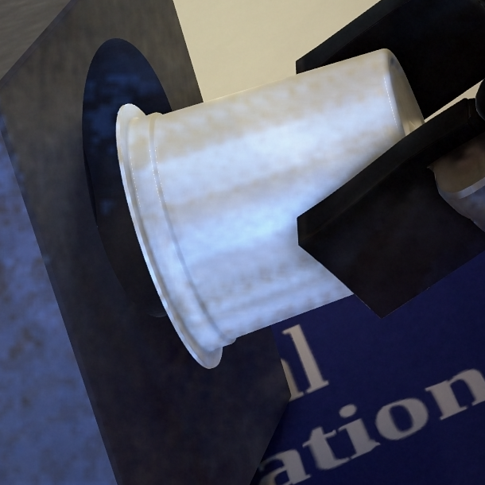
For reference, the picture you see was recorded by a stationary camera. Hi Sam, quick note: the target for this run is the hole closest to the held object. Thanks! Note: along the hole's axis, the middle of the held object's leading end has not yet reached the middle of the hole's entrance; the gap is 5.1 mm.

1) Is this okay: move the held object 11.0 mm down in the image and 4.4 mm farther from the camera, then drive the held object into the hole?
No. That move goes the wrong way. Tilt the held object's back end 9° down in the image and 8° closer to the camera, pivoting on its leading end. Move the held object 11.0 mm up in the image and 4.4 mm farther from the camera. Then slide it straight in.
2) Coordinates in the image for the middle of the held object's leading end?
[168, 236]
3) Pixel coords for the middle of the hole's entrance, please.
[140, 177]
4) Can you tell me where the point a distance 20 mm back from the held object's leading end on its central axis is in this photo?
[276, 201]
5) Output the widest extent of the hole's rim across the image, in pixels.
282
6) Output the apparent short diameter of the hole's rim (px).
101
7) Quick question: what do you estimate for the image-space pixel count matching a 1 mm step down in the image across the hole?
5.7
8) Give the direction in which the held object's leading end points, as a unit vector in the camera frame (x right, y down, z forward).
[-0.92, 0.31, 0.23]
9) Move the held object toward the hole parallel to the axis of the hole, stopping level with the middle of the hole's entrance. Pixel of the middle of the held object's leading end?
[141, 240]
